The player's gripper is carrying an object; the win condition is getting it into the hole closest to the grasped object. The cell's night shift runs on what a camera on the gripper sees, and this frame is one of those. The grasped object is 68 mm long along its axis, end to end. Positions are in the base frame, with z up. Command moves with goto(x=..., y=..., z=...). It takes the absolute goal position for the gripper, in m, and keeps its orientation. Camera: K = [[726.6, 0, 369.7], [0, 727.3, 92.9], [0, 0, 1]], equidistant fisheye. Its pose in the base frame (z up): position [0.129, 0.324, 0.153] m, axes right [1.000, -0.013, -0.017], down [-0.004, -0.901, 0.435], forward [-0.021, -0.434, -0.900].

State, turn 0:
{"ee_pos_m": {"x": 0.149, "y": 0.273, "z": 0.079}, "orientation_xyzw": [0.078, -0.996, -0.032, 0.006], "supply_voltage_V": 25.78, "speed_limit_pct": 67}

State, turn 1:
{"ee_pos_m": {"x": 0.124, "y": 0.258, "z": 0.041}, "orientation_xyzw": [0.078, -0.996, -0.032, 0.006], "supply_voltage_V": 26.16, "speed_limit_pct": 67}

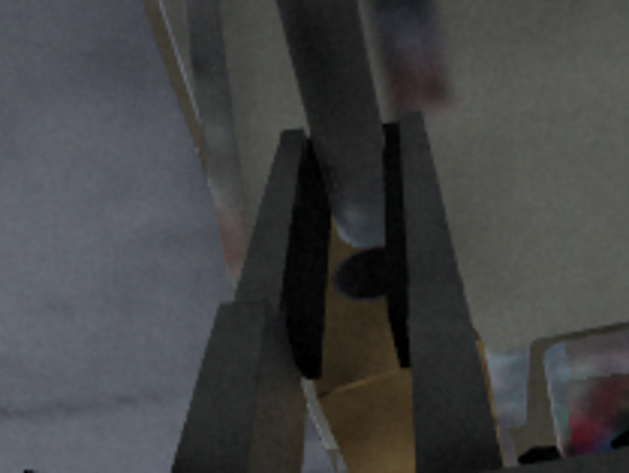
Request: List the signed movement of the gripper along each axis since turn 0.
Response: {"x": -0.025, "y": -0.015, "z": -0.038}
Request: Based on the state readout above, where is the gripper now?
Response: {"x": 0.124, "y": 0.258, "z": 0.041}
